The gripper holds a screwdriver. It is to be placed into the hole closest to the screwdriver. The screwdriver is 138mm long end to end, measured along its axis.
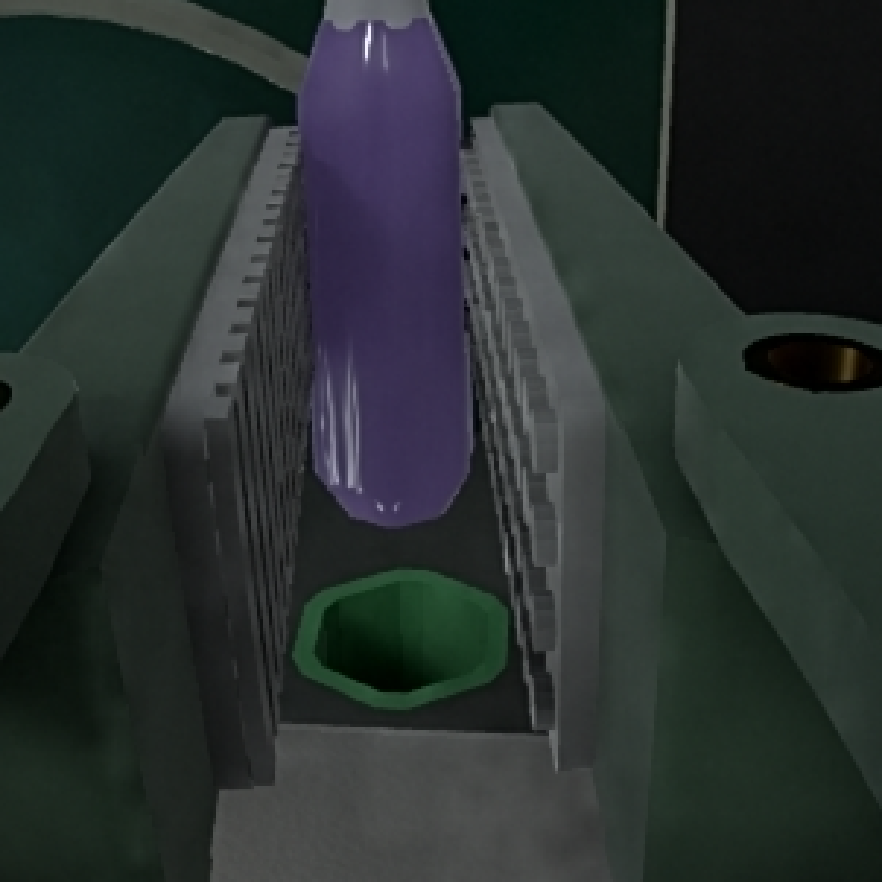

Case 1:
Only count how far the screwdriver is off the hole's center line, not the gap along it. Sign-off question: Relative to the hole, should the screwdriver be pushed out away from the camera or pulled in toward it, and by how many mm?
Out away from the camera, 11 mm

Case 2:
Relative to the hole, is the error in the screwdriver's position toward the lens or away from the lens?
Toward the lens

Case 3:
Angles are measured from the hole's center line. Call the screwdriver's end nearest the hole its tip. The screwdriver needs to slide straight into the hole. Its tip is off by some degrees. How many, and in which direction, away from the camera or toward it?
7.6 degrees, toward the camera.
